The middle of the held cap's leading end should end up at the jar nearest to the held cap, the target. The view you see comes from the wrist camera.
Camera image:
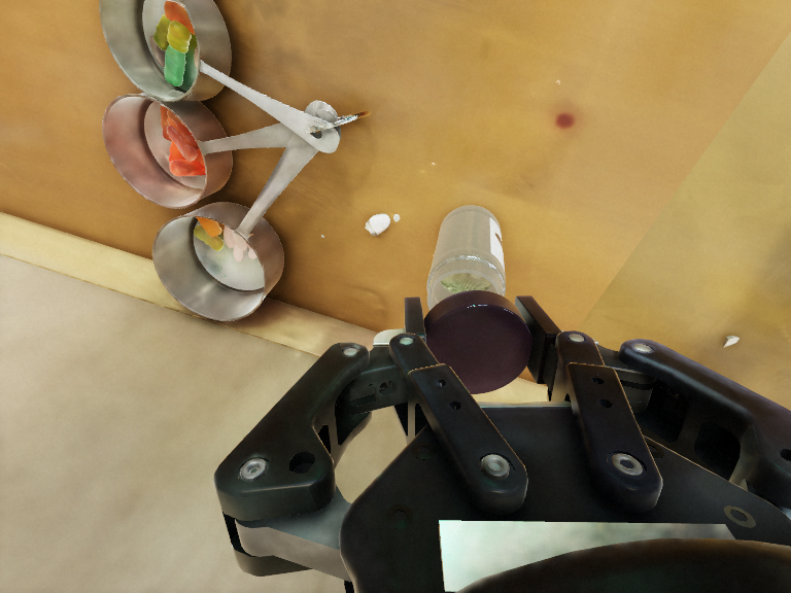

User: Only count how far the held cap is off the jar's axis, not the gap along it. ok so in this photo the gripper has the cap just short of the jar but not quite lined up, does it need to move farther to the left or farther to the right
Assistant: farther to the left
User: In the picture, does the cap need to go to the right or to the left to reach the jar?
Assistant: It needs to go to the left.
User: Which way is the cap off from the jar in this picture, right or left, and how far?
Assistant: Right, 4.0 mm
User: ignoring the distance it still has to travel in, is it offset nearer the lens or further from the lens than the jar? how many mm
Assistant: nearer the lens, 6.6 mm
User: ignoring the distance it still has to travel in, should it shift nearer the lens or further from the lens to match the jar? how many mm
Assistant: further from the lens, 6.6 mm
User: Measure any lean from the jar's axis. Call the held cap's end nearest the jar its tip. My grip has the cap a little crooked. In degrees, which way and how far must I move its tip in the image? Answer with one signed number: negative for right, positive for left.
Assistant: -11°
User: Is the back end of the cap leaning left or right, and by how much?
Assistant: Right, 11°
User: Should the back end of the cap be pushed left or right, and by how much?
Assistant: Left, 11°
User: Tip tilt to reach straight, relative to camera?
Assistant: 5° toward the camera.
